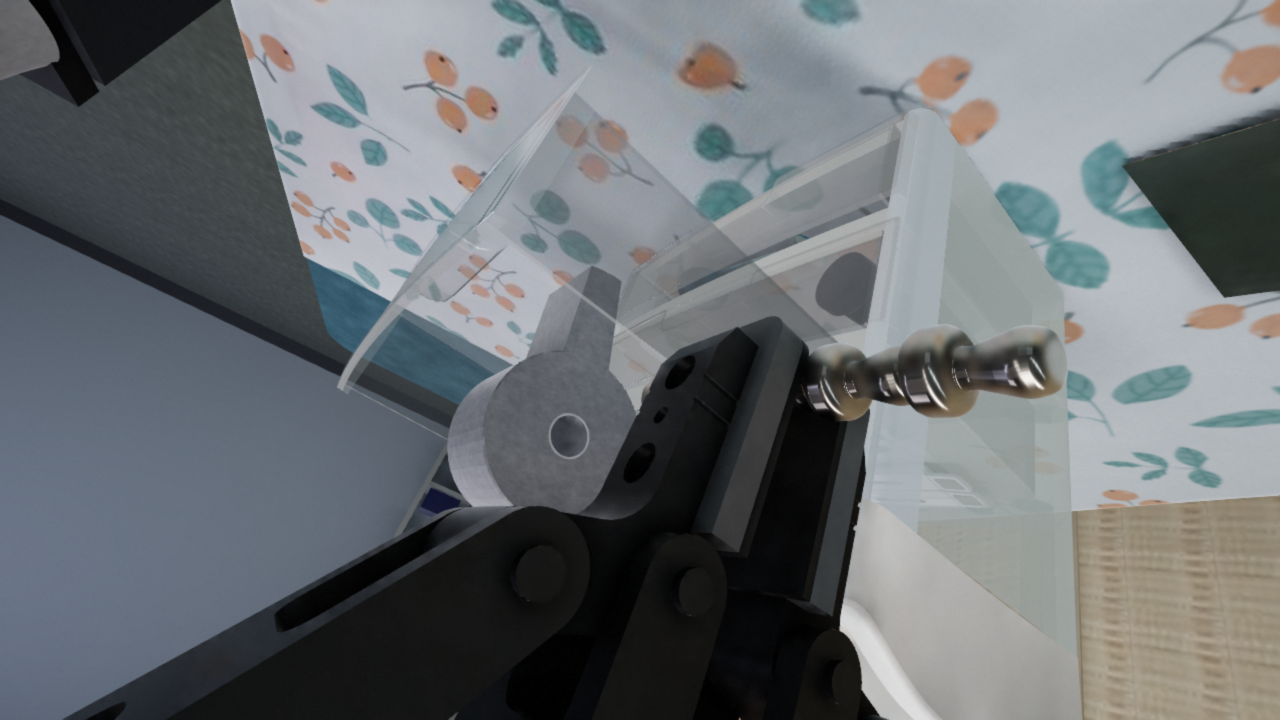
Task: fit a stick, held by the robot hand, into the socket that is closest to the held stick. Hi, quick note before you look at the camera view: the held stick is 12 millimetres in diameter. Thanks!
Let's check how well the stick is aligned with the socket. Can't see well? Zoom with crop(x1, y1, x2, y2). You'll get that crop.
crop(510, 320, 750, 560)
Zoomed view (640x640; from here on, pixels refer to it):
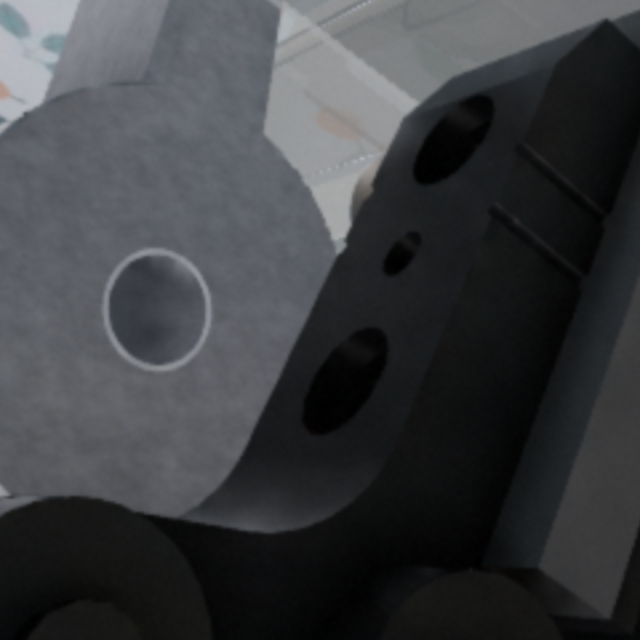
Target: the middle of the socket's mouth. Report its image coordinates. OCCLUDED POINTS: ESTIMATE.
(158, 309)
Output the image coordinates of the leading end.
(400, 215)
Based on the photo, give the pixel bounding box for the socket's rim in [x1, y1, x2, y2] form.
[108, 254, 206, 364]
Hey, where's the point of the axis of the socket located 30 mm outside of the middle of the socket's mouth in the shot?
(302, 279)
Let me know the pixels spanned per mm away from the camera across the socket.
7.7
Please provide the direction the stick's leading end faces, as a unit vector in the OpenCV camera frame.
[-0.52, 0.12, 0.85]
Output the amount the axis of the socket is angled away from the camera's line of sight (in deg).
28.6 deg
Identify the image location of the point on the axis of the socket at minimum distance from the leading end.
(427, 254)
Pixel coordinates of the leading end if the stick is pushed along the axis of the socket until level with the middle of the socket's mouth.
(136, 280)
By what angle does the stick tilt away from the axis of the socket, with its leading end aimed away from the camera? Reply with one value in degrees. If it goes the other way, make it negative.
5.3
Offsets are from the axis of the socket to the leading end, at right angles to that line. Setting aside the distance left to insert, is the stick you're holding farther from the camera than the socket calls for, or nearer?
Nearer
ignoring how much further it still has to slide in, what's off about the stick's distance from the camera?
it's too close
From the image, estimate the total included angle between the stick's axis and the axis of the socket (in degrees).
6.8 deg
